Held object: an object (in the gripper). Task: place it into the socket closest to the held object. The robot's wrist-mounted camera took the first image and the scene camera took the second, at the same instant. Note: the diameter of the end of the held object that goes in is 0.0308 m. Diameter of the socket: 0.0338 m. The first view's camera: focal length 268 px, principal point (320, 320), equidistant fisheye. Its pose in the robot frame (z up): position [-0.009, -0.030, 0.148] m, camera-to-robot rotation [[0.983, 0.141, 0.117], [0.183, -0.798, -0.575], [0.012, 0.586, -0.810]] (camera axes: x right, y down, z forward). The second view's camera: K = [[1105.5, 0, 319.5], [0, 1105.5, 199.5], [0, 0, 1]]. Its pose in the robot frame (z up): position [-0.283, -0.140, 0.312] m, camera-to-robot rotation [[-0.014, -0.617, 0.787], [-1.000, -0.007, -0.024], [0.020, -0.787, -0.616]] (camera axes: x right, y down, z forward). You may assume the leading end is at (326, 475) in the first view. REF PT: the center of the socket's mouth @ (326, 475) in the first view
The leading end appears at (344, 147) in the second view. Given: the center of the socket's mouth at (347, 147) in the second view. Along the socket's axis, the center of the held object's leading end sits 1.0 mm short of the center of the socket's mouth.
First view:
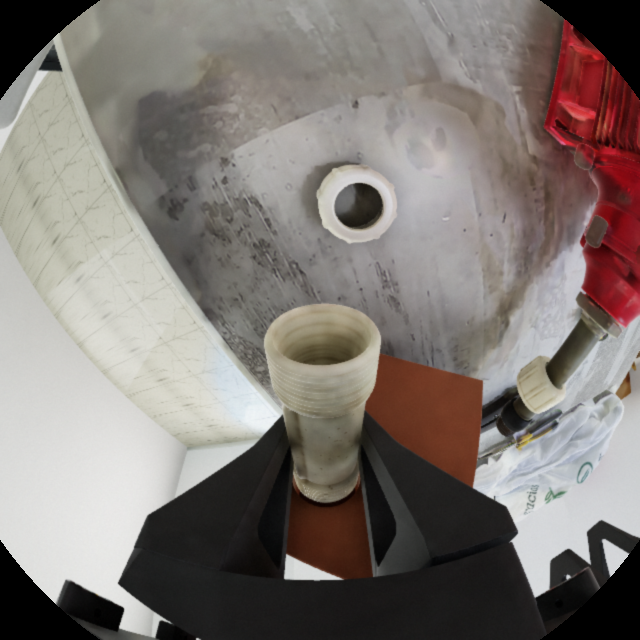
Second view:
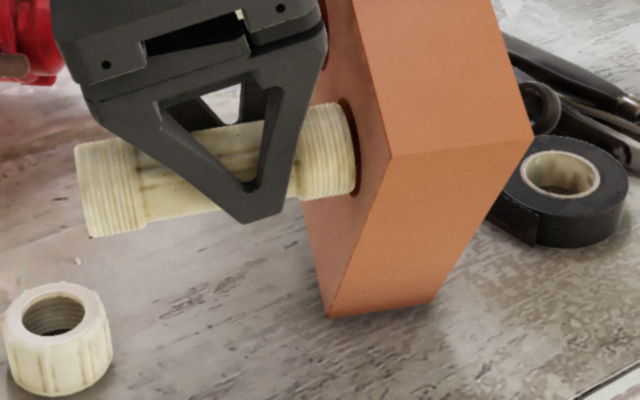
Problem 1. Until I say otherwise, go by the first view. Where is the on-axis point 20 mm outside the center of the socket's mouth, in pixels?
(325, 460)

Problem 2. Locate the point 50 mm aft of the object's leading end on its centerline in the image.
(324, 417)

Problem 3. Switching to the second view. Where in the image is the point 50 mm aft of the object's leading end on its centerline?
(196, 172)

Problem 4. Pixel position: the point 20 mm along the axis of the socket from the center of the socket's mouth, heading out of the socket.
(289, 154)

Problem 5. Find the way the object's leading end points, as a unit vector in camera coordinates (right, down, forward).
[0.97, -0.17, 0.15]

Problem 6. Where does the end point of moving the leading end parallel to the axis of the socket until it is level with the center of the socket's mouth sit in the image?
(347, 146)

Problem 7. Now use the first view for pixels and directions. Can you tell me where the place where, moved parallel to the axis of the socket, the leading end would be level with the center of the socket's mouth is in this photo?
(326, 476)

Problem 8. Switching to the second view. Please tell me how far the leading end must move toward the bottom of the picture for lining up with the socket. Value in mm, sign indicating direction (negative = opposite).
0.2

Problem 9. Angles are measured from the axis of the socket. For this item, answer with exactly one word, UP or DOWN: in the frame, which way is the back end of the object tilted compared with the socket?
DOWN

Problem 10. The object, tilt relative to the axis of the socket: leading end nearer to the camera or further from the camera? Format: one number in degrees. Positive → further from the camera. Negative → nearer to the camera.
-3

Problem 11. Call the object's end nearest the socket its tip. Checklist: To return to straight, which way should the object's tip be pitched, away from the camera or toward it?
The tip should be pitched 3° away from the camera.

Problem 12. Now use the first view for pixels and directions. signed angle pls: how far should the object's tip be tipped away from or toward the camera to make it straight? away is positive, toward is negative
+3°

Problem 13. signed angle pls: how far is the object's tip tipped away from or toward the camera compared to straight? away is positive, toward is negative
-3°
